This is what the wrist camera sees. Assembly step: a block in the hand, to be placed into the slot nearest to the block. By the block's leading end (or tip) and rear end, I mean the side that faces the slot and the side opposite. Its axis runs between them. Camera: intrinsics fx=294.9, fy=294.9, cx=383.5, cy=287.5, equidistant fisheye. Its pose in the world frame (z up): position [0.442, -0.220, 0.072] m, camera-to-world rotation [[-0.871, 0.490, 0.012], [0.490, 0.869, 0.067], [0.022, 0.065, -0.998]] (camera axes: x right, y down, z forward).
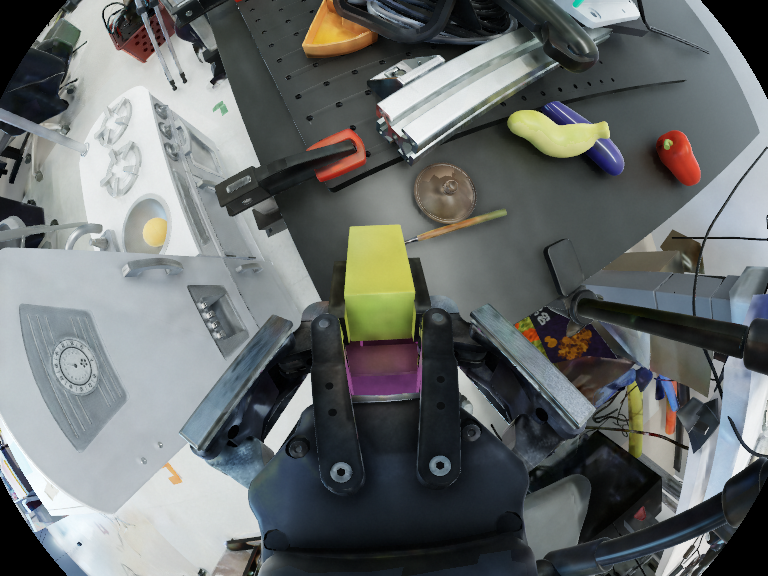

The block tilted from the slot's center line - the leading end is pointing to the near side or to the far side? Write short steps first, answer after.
If it were straight, the block would be seen about 53° from end-on
It's seen about 48° from end-on
Its rear end leans 53 - 48 = 5° to the near side, so its leading end points to the far side
Final answer: far side
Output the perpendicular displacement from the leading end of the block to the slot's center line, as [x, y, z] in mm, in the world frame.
[-4.5, 2.1, -0.3]
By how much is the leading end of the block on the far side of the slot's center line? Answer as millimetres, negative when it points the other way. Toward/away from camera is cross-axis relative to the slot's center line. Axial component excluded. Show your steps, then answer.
Leading end at (378, 298), slot at (387, 305)
Gap along the axis ≈ 5.5 mm
Pushed straight in, it lands at (378, 306)
Its miss has a component of 0.5 px to the near side
Scale that way ≈ 1.1 px/mm
Offset = 0.5 / 1.1 = 0.5 mm
Final answer: -0.5
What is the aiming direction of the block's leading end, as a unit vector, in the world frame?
[0.37, 0.72, -0.58]
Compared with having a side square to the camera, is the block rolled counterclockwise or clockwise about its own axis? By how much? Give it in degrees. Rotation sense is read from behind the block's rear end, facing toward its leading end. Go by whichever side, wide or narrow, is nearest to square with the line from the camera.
1° counterclockwise
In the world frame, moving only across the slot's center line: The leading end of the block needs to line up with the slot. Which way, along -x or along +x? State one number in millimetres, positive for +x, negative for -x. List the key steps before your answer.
Move right ≈ 4.9 mm, along [-0.89, 0.46, 0.02]
Move to the far side ≈ 0.5 mm, along [-0.25, -0.45, -0.86]
x: 4.9 × -0.89 + 0.5 × -0.25 = -4.5 mm
Final answer: -4.5
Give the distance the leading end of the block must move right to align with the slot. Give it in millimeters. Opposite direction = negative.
4.9
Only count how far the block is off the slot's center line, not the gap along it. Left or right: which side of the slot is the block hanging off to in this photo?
left
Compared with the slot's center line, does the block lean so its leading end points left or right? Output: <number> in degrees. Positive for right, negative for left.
0
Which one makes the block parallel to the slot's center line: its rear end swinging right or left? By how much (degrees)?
0°
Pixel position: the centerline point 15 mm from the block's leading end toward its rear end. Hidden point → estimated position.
(377, 277)
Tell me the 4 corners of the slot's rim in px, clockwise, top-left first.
(361, 277), (408, 275), (421, 343), (360, 346)
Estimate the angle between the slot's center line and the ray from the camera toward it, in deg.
52
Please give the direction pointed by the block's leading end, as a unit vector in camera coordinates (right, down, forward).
[0.01, 0.77, 0.64]
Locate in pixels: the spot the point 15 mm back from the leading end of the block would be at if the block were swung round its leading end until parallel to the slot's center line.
(377, 275)
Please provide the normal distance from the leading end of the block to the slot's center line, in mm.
4.9
